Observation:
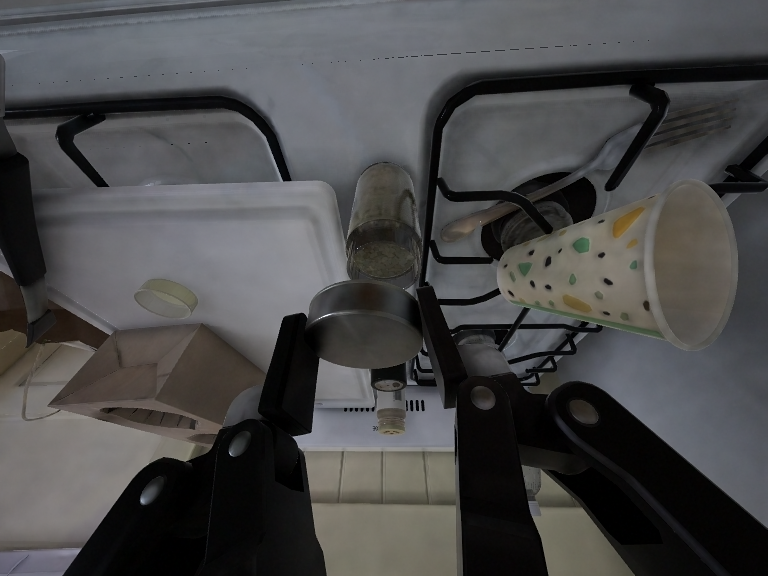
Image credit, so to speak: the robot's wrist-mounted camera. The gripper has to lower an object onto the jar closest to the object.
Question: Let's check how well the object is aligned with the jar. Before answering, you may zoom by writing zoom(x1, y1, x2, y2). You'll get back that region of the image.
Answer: zoom(260, 140, 450, 330)
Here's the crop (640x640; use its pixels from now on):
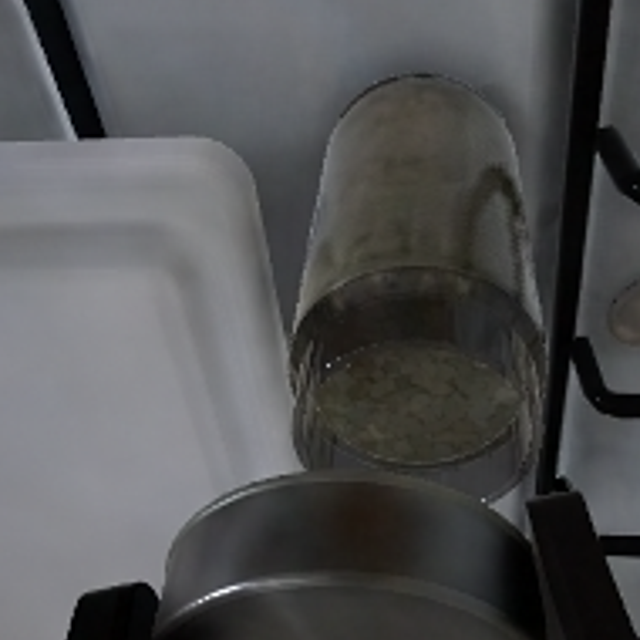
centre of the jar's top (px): x=416, y=441
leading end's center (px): x=357, y=592
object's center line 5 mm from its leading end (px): x=355, y=627
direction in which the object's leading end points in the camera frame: [0.02, -0.76, 0.65]
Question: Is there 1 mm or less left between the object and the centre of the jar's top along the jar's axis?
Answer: no
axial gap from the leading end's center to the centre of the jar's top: 32 mm
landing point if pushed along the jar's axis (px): x=370, y=414
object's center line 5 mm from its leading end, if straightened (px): x=355, y=626
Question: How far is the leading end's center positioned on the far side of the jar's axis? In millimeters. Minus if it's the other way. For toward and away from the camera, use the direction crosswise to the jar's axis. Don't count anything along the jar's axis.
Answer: -5
